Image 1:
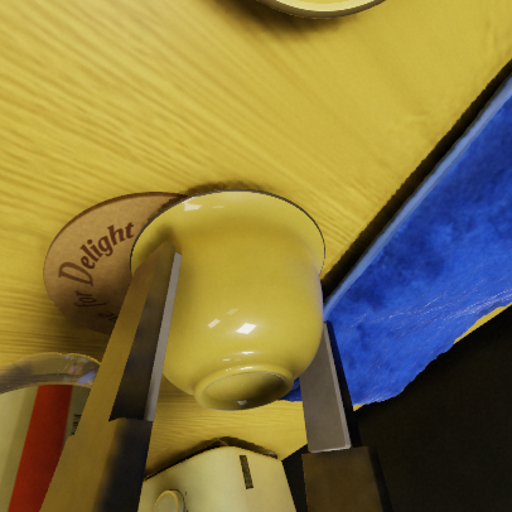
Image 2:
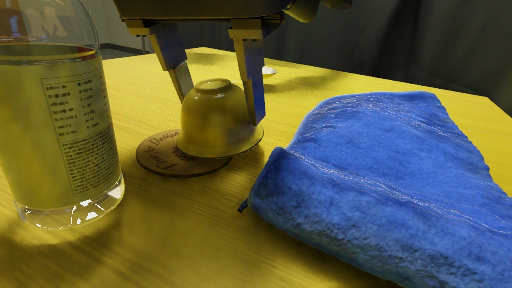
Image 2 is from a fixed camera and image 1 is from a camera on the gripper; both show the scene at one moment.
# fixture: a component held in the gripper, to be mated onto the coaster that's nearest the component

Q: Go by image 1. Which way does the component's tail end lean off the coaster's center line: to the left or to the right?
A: Left
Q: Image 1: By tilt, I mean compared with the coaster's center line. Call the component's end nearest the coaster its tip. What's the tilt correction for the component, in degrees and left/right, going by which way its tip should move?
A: 9.1° left
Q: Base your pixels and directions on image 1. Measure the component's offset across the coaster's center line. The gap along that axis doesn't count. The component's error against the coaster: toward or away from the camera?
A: Toward
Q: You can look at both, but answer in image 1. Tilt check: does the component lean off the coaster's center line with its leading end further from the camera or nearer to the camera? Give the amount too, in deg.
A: 1.2° nearer
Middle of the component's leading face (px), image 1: (231, 269)
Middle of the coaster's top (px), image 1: (159, 280)
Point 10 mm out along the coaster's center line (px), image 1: (161, 296)
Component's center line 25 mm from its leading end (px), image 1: (236, 314)
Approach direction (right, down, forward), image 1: [-0.29, -0.62, 0.73]
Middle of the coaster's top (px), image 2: (186, 147)
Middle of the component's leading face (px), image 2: (220, 135)
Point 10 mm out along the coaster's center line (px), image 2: (186, 138)
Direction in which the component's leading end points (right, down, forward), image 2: [0.06, 0.86, 0.51]
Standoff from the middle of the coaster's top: 0.0098 m
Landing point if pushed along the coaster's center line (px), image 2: (220, 143)
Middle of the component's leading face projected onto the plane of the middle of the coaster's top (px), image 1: (226, 256)
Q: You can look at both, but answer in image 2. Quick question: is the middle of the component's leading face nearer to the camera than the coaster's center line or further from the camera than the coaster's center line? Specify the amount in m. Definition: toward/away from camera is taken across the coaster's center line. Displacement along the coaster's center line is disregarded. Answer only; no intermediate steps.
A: 0.0086 m further
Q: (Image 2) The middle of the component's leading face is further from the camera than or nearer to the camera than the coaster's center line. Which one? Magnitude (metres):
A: 0.0086 m further
